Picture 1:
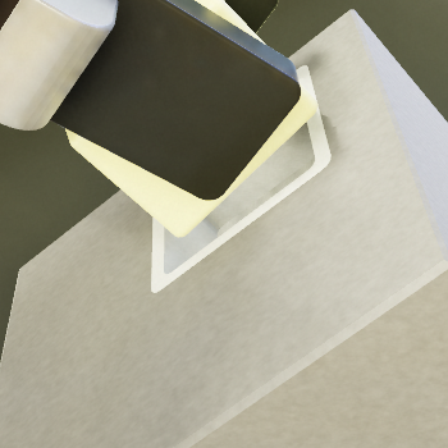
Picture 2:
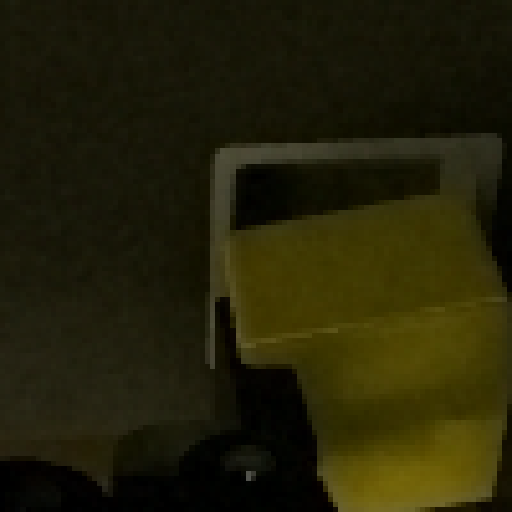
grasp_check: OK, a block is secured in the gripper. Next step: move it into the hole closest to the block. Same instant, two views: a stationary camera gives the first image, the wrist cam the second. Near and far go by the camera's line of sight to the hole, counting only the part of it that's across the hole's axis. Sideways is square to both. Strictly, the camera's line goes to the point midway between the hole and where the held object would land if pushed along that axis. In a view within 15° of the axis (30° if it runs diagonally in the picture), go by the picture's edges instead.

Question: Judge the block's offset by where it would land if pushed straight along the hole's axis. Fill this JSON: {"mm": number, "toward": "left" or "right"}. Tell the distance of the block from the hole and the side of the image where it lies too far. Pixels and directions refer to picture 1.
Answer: {"mm": 2.9, "toward": "right"}
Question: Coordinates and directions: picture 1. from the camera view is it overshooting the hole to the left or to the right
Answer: to the right
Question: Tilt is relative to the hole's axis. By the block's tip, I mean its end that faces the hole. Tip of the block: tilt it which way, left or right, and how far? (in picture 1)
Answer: 2° to the left
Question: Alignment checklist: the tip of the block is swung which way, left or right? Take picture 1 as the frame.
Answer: right
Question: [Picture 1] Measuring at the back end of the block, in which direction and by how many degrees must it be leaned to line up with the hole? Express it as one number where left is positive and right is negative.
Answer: -2°
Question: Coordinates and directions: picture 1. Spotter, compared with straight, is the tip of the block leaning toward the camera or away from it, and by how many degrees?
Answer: Away from the camera, 3°
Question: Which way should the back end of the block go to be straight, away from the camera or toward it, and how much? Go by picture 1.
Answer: Away from the camera, 3 degrees.
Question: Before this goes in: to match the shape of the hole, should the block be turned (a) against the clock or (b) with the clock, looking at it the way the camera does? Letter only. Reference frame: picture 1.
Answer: b
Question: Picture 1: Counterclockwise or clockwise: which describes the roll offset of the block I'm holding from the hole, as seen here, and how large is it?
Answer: Counterclockwise, 12°.
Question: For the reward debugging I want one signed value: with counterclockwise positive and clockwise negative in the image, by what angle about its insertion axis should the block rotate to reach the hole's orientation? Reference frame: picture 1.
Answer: -12°
